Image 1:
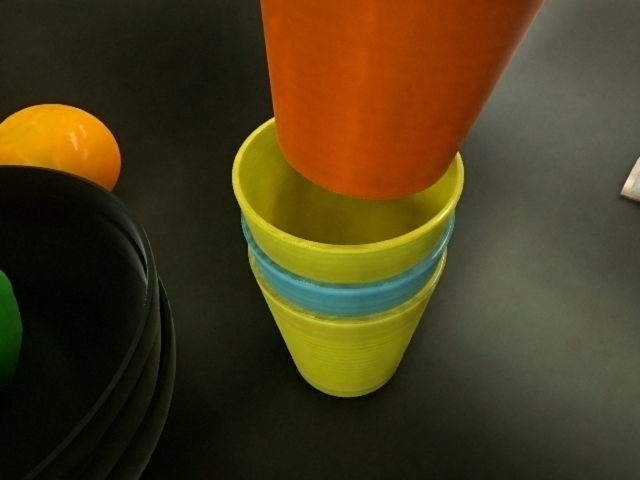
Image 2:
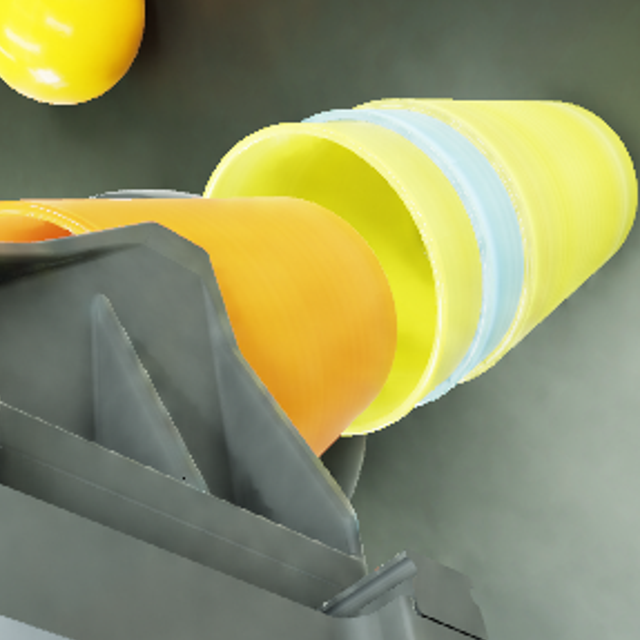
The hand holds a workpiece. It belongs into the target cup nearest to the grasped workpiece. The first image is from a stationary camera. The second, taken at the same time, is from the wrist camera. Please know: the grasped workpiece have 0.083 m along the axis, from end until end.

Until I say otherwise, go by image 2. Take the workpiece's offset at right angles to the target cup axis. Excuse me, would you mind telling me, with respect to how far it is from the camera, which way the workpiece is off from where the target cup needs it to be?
Too near the camera
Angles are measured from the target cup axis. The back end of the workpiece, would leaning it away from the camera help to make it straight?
Yes
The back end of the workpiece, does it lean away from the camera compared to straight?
No
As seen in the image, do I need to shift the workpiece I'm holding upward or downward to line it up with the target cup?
upward
